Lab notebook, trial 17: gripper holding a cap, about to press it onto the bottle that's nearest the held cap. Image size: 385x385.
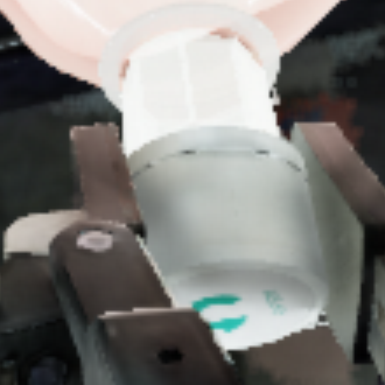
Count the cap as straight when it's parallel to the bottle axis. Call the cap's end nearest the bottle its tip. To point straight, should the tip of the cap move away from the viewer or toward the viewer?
away
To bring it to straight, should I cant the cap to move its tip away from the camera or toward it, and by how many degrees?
Tip away from the camera, 4°
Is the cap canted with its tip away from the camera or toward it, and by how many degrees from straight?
Tip toward the camera, 4°
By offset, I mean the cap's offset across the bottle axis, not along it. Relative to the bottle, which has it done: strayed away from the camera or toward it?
toward
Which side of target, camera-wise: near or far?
Near.
